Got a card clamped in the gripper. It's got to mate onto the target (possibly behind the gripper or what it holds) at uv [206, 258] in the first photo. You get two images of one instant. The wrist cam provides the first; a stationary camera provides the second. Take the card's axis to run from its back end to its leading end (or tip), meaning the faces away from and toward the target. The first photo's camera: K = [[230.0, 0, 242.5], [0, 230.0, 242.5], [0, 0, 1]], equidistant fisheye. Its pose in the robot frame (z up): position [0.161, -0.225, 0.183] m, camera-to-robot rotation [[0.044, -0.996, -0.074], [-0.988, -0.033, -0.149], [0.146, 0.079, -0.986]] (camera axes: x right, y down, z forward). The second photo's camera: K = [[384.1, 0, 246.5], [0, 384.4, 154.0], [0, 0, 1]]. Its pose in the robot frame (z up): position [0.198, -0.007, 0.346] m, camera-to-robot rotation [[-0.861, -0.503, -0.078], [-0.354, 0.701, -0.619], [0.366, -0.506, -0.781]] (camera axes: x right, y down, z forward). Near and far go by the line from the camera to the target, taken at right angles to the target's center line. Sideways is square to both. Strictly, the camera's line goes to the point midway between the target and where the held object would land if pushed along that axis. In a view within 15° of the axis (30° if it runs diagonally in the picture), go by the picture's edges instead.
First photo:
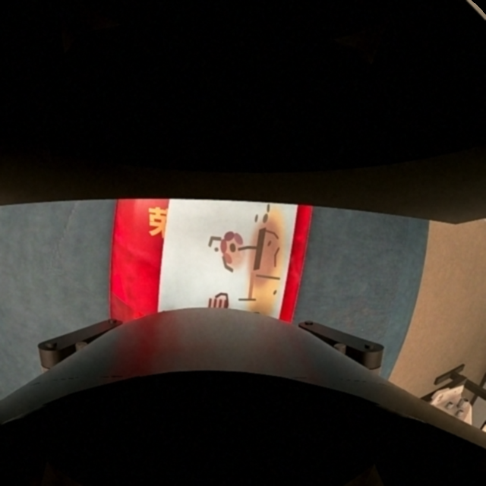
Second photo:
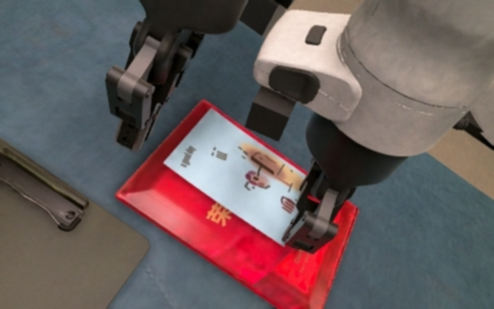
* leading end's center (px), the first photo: [227, 253]
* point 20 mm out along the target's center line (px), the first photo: [206, 262]
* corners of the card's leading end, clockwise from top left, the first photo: [174, 171], [298, 191], [277, 326], [158, 315]
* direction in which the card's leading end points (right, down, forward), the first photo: [-0.14, -0.07, 0.99]
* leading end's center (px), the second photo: [258, 183]
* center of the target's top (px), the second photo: [254, 200]
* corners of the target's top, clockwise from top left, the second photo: [209, 112], [346, 208], [308, 306], [141, 189]
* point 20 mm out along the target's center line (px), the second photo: [261, 191]
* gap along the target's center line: 9 mm
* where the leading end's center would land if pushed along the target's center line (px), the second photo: [254, 187]
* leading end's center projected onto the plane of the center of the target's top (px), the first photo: [226, 252]
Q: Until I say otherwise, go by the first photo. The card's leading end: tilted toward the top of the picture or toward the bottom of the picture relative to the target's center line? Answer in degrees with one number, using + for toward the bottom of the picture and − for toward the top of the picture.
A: 1
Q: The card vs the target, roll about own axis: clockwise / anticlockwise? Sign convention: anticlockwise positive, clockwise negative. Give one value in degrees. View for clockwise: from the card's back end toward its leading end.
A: 0
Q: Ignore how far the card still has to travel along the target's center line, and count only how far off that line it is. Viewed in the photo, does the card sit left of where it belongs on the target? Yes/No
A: No
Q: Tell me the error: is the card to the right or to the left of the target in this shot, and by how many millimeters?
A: To the right, 15 millimeters
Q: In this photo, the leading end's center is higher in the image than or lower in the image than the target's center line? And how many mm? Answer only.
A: 5 mm higher
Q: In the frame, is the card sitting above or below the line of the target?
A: Above
